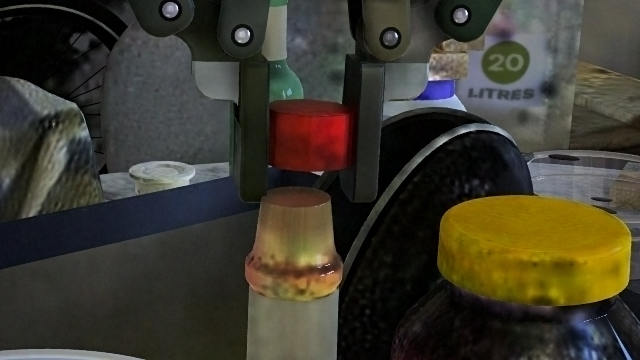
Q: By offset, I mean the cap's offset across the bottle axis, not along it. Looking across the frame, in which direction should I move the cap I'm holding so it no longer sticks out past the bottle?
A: To the left.
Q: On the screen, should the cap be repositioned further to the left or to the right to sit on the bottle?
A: It should be repositioned further to the left.
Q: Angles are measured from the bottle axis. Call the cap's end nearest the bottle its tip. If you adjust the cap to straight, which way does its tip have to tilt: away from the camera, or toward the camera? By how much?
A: Away from the camera, 3 degrees
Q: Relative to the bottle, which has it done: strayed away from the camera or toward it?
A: away
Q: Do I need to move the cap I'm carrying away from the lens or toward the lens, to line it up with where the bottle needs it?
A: I need to move it toward the lens.
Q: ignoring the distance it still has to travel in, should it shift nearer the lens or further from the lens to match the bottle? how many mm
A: nearer the lens, 9 mm
